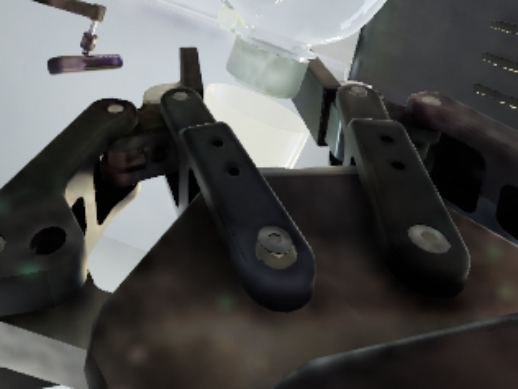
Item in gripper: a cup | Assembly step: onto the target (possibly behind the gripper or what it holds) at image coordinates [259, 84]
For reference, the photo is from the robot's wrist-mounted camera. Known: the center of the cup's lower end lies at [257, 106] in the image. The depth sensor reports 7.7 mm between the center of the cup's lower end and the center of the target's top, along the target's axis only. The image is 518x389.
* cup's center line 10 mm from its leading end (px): [247, 131]
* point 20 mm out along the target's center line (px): [241, 134]
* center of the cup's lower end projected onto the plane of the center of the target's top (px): [264, 86]

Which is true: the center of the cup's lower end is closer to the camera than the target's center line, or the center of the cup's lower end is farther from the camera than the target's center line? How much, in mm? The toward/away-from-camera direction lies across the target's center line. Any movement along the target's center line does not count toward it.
Hard to tell from this view: probably between 6.0 mm closer and 6.0 mm farther. A closer look or another angle would help.

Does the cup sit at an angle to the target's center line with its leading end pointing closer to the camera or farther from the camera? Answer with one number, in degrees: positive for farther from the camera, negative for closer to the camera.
1.5
